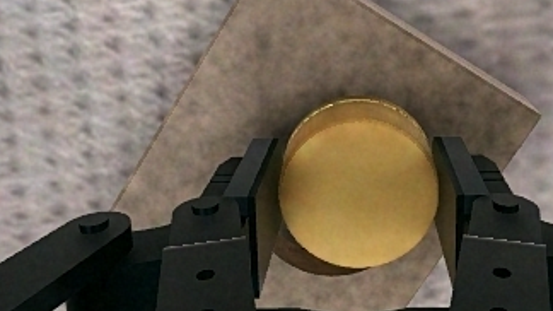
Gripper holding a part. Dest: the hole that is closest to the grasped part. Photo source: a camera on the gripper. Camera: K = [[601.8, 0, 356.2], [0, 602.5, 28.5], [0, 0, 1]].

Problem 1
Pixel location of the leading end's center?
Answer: (358, 166)
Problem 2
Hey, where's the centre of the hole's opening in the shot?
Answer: (332, 201)
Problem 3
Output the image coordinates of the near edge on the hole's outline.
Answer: (334, 122)
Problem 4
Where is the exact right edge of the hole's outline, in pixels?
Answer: (414, 203)
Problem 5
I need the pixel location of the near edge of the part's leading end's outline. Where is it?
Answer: (360, 94)
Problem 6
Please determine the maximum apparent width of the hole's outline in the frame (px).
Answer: 164
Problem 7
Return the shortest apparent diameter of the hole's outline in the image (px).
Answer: 153
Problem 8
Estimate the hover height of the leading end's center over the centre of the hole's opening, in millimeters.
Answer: 2.8
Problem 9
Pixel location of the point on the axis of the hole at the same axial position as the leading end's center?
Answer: (332, 205)
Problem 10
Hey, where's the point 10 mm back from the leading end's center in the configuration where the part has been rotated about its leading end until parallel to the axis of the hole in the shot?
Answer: (358, 182)
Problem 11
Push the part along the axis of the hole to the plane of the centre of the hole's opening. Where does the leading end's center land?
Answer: (358, 162)
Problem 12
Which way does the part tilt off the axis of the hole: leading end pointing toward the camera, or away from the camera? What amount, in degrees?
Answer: 0.6° toward
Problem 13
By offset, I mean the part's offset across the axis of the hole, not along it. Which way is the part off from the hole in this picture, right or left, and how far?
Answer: Right, 6.7 mm
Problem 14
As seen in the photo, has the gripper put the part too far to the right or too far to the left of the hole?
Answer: It has put it too far to the right.
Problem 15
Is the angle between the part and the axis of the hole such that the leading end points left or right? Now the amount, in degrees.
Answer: 0.4° left
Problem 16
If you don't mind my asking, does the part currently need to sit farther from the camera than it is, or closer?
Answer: farther
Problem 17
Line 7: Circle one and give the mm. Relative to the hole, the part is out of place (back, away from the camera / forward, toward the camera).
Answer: Forward, toward the camera, 11.6 mm
